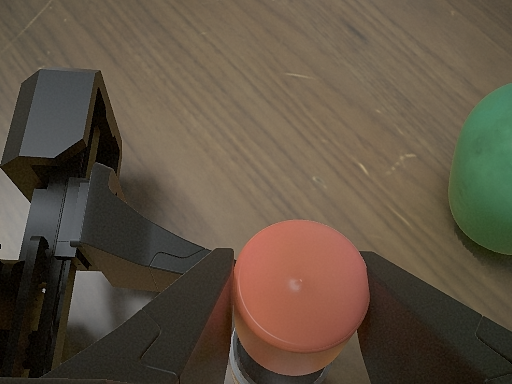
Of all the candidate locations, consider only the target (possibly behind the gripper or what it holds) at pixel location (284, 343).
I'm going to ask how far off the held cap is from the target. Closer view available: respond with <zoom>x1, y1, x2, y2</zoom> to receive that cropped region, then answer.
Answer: <zoom>140, 124, 400, 384</zoom>
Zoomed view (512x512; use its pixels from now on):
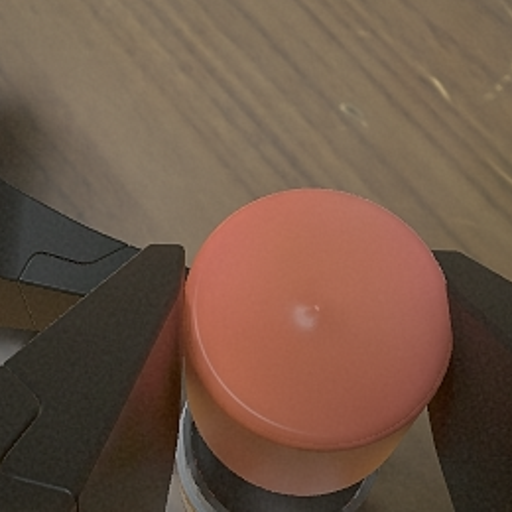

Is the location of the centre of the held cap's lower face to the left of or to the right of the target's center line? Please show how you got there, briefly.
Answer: Lower end at (299, 375), target at (283, 431)
Gap along the axis ≈ 4.3 mm
Pushed straight on, it lands at (295, 381)
Its miss has a component of 13.2 px to the right
Scale that way ≈ 8.1 px/mm
Offset = 13.2 / 8.1 = 1.6 mm
=> right

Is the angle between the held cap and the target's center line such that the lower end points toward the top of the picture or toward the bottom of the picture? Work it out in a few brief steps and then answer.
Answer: Lower end at (299, 375)
20 mm back along its center line: (314, 322)
If it were straight, that would be at (319, 342)
The difference has a component of 19.5 px toward the top of the picture
At about 9.83 px/mm, that's 19.5 / 9.83 = 2.0 mm
Its upper end leans asin(2.0 / 20) = 6° that way, so its lower end points toward the bottom of the picture
=> down

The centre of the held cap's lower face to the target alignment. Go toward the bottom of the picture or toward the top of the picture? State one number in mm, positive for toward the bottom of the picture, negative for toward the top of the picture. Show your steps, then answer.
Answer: Lower end at (299, 375), target at (283, 431)
Gap along the axis ≈ 4.3 mm
Pushed straight on, it lands at (295, 381)
Its miss has a component of 49.5 px toward the top of the picture
Scale that way ≈ 8.37 px/mm
Offset = 49.5 / 8.37 = 5.9 mm
=> 5.9

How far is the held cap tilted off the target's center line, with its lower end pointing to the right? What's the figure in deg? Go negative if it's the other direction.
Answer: 1

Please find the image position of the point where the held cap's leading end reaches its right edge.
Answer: (412, 375)

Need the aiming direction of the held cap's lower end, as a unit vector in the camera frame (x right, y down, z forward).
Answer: [-0.01, 0.49, 0.87]
